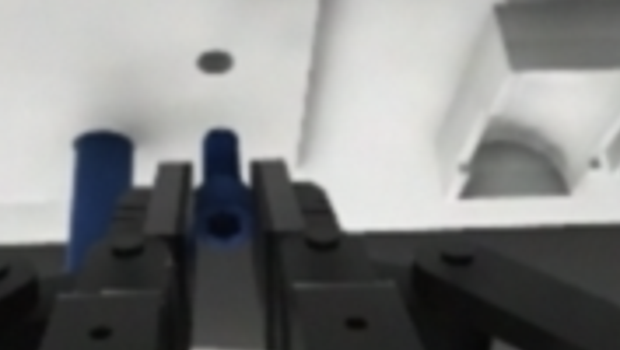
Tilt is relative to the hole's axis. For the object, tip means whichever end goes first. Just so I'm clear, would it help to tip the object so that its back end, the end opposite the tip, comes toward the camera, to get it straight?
No
